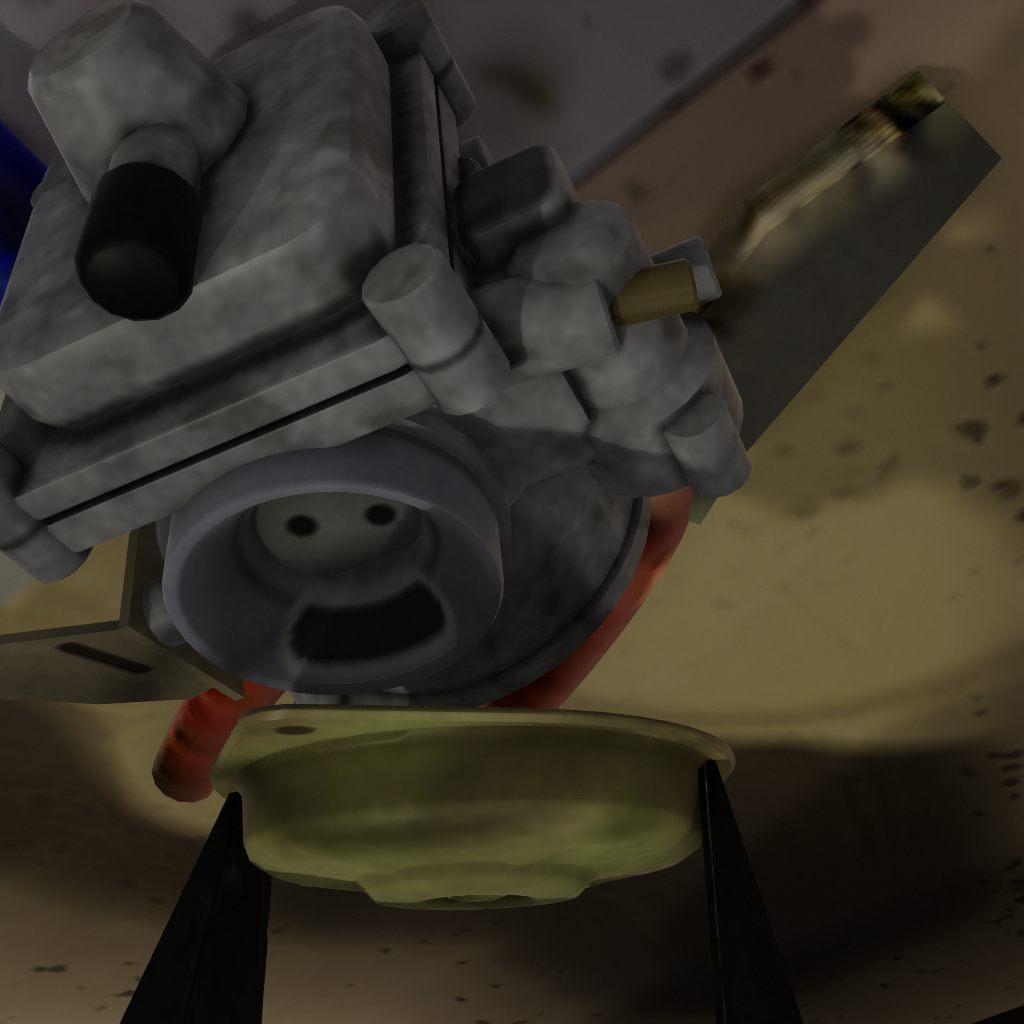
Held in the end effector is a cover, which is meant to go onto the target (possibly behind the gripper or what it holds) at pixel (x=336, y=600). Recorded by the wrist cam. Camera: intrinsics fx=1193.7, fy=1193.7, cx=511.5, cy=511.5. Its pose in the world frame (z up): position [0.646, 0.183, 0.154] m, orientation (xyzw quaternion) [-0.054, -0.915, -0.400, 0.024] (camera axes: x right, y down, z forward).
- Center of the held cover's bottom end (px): (474, 774)
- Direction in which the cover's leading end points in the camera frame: [-0.04, -0.91, 0.41]
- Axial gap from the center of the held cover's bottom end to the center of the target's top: 14 mm
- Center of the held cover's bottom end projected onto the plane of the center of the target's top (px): (466, 664)
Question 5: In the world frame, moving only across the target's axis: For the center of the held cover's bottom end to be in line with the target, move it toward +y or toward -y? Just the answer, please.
-y
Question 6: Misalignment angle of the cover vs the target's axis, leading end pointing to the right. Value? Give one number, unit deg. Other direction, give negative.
2
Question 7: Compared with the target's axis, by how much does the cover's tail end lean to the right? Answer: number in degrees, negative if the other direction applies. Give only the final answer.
-2
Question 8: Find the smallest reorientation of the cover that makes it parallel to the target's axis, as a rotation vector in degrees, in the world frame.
[19, -4, 0]
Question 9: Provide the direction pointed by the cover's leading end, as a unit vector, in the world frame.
[-0.07, -0.32, -0.95]
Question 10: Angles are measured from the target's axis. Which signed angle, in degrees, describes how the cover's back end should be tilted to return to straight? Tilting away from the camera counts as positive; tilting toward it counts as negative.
-19°
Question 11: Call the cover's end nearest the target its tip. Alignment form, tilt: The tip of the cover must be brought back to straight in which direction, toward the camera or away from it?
The tip must be brought back 19° away from the camera.
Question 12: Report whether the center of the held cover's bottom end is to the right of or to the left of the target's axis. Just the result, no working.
Right
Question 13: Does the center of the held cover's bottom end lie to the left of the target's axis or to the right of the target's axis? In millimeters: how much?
Right, 13 mm
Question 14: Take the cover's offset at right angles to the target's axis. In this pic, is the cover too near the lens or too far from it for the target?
Too far
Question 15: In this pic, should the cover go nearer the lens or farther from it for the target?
Nearer
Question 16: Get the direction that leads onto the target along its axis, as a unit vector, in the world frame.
[0.00, 0.00, -1.00]
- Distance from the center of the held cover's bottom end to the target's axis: 18 mm
